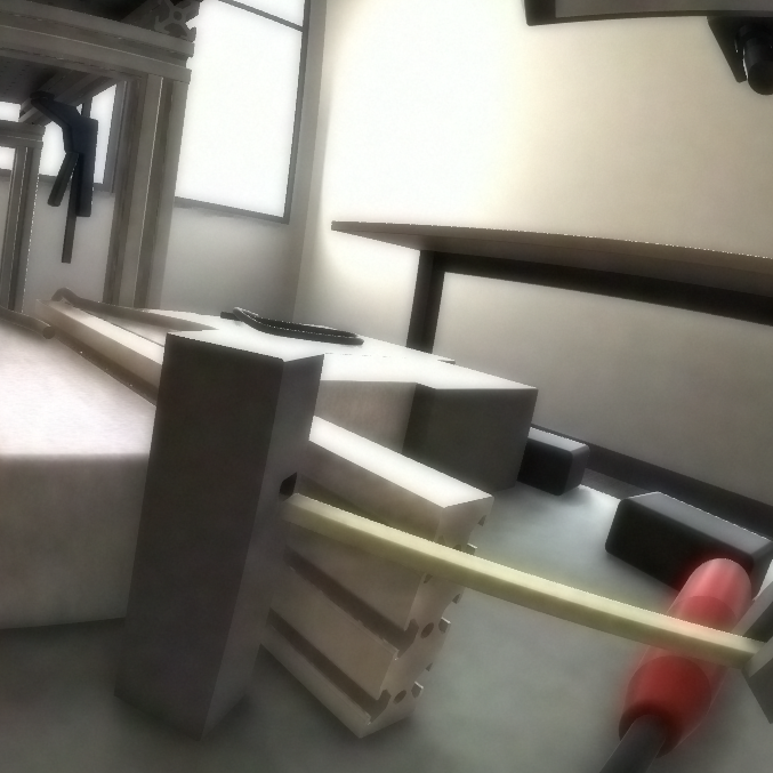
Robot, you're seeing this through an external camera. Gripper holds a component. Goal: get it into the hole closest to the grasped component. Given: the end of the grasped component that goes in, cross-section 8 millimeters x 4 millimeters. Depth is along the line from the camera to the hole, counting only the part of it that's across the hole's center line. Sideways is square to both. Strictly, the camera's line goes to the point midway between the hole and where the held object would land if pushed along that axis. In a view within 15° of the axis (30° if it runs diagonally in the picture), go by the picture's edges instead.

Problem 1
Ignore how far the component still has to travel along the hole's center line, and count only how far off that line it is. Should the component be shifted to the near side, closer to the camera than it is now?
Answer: No
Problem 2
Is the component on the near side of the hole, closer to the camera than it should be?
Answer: Yes
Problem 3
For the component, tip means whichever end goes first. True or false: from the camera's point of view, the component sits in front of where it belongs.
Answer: True
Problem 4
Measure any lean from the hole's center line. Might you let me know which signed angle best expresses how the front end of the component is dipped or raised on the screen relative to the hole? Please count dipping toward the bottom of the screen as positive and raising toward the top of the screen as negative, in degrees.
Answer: -3.0°
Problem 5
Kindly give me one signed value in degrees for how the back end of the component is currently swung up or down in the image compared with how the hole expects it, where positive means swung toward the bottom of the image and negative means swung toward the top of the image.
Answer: +3.0°
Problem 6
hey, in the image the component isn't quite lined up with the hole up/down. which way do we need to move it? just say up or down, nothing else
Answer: up
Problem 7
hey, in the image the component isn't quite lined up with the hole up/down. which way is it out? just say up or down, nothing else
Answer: down
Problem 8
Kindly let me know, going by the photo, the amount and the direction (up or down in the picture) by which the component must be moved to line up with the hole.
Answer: Up, 3 mm
